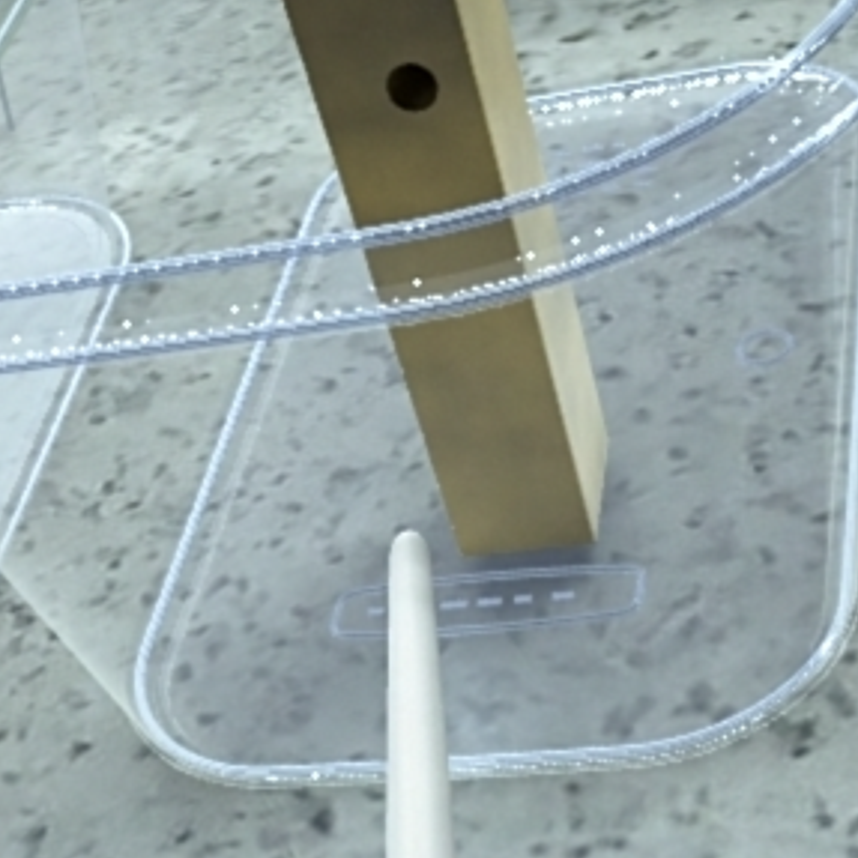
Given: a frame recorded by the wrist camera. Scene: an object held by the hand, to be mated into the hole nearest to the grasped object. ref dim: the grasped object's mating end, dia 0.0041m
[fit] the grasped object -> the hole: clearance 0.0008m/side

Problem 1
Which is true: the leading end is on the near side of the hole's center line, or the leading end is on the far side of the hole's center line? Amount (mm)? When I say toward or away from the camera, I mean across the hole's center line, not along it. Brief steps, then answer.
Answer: Leading end at (409, 540), hole at (412, 87)
Gap along the axis ≈ 61.9 mm
Pushed straight in, it lands at (488, 169)
Its miss has a component of 59.2 px to the far side
Scale that way ≈ 8.36 px/mm
Offset = 59.2 / 8.36 = 7.1 mm
=> far side, 7.1 mm
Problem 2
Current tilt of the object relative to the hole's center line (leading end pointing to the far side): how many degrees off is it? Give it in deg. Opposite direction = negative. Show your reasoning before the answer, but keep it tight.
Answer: If it were straight, the object would be seen about 42° from end-on
It's seen about 32° from end-on
Its rear end leans 42 - 32 = 10° to the near side, so its leading end points to the far side
=> 10
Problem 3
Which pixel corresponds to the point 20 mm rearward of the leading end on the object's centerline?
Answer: (414, 672)
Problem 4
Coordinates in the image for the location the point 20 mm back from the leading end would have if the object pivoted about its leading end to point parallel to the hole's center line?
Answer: (375, 699)
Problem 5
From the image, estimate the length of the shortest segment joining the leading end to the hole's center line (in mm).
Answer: 12.4 mm
